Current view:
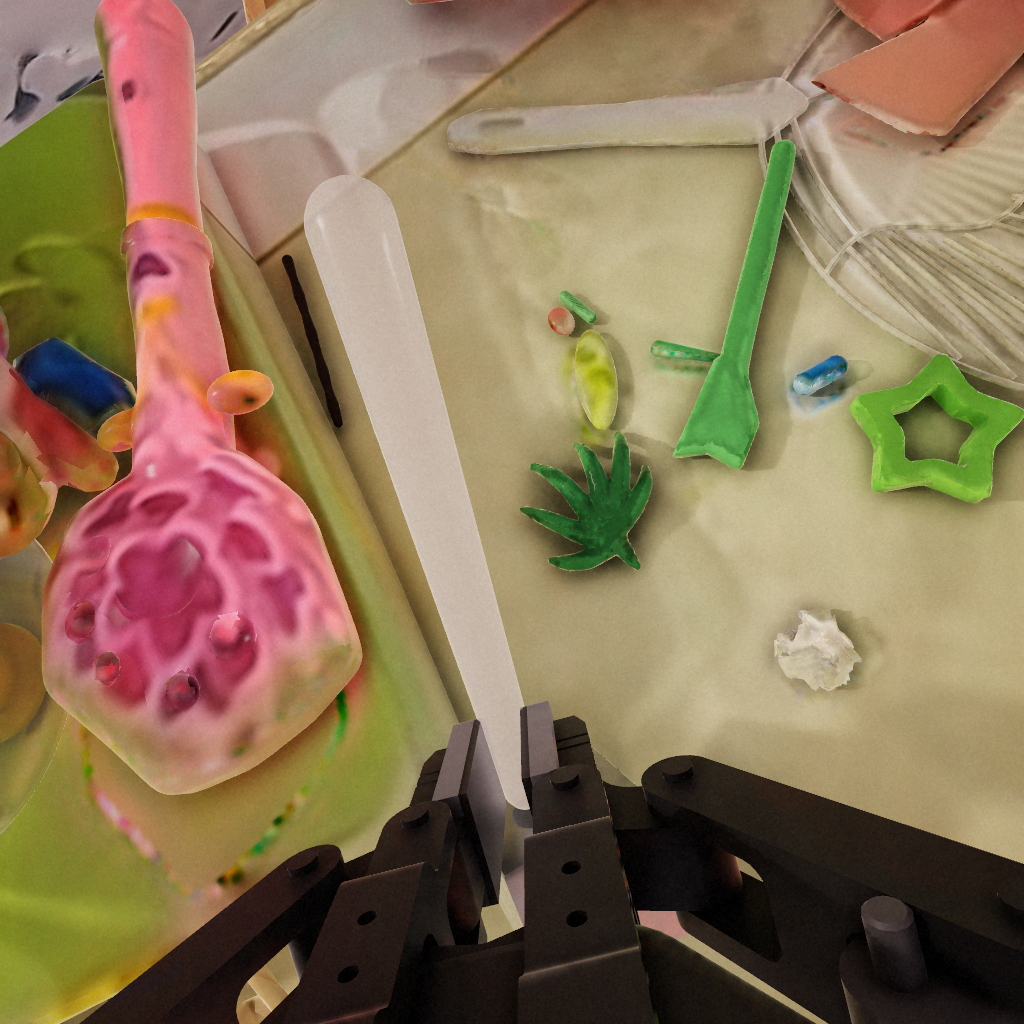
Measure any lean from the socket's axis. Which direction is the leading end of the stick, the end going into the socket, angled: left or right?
left

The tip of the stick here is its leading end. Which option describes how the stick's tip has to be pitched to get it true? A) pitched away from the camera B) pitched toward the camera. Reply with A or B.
A

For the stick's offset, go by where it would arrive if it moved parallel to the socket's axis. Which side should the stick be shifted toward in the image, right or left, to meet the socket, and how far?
Right, 1.8 mm
